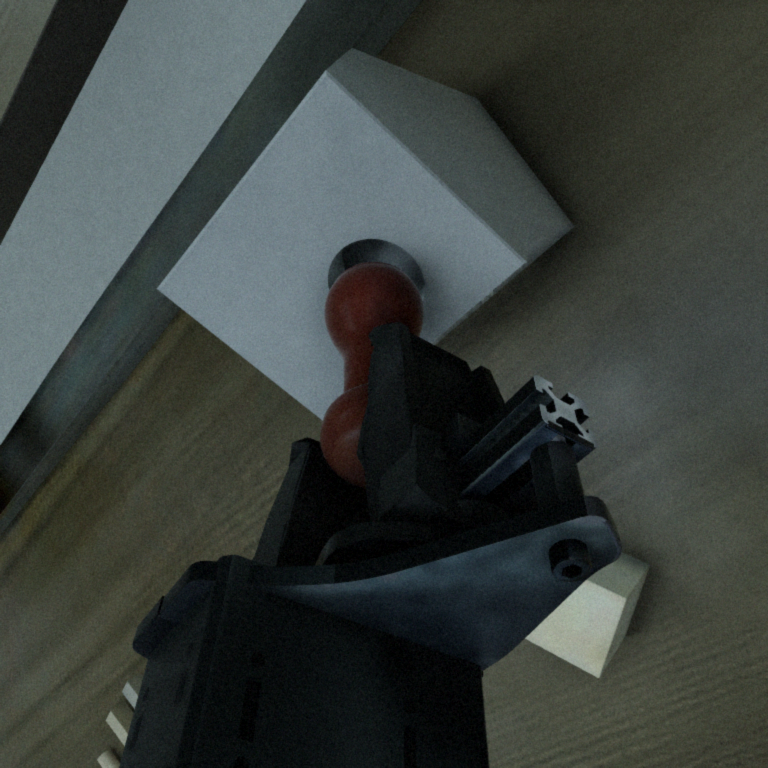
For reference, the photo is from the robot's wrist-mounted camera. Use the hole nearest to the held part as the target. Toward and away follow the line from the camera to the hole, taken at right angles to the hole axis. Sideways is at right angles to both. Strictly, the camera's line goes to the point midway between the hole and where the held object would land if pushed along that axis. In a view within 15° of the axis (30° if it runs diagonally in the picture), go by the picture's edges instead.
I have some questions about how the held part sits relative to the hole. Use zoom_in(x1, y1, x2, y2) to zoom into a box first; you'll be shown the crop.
zoom_in(320, 180, 480, 340)
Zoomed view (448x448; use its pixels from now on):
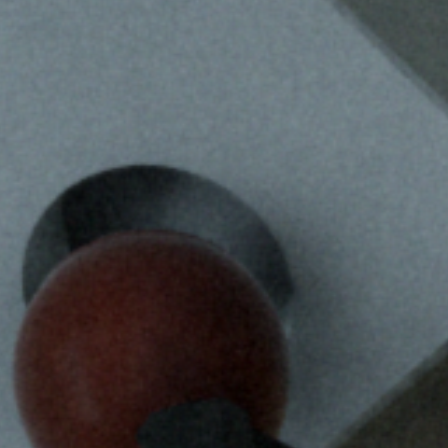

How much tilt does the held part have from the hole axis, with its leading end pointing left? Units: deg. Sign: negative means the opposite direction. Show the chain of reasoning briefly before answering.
Leading end at [146, 316]
10 mm back along its center line: [152, 389]
If it were straight, that would be at [124, 367]
The difference has a component of 34.5 px right
At about 11.03 px/mm, that's 34.5 / 11.03 = 3.1 mm
Its tail end leans asin(3.1 / 10) = 18° that way, so its leading end points left
So: 18

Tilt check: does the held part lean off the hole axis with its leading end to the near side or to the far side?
near side

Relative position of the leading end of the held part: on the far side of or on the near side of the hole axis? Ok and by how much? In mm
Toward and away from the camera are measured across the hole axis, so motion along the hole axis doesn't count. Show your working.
Leading end at [146, 316], hole at [156, 294]
Gap along the axis ≈ 4.3 mm
Pushed straight in, it lands at [155, 296]
Its miss has a component of 1.7 px to the far side
Scale that way ≈ 9.16 px/mm
Offset = 1.7 / 9.16 = 0.2 mm
So: far side, 0.2 mm
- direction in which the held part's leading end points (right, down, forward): [-0.06, -0.75, 0.66]
